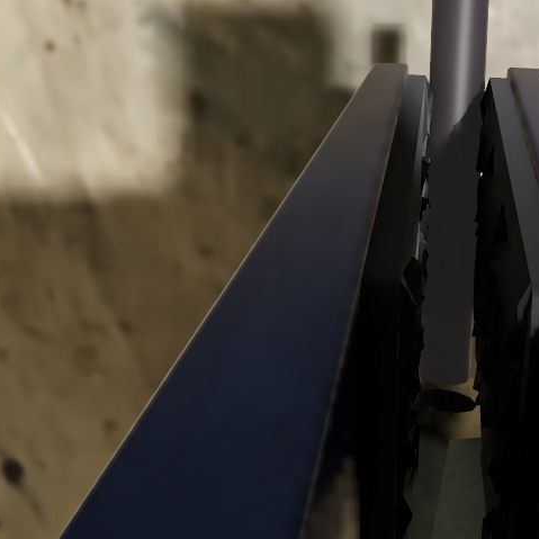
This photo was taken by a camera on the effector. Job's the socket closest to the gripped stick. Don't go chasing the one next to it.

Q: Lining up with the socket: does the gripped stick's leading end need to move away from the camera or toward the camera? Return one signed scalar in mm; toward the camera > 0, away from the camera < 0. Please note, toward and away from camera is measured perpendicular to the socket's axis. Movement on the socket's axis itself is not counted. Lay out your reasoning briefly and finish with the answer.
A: Leading end at (444, 376), socket at (447, 400)
Gap along the axis ≈ 1.1 mm
Pushed straight in, it lands at (443, 385)
Its miss has a component of 13.9 px away from the camera
Scale that way ≈ 3.11 px/mm
Offset = 13.9 / 3.11 = 4.5 mm
So: 4.5
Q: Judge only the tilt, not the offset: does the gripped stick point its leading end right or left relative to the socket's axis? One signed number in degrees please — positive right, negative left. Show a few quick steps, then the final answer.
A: Leading end at (444, 376)
30 mm back along its center line: (455, 113)
If it were straight, that would be at (490, 117)
The difference has a component of 34.5 px left
At about 9.23 px/mm, that's 34.5 / 9.23 = 3.7 mm
Its back end leans asin(3.7 / 30) = 7° that way, so its leading end points right
So: 7
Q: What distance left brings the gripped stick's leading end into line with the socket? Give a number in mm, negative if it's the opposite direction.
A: -0.8
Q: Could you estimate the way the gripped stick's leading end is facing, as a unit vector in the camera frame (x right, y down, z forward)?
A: [-0.03, 0.98, 0.21]
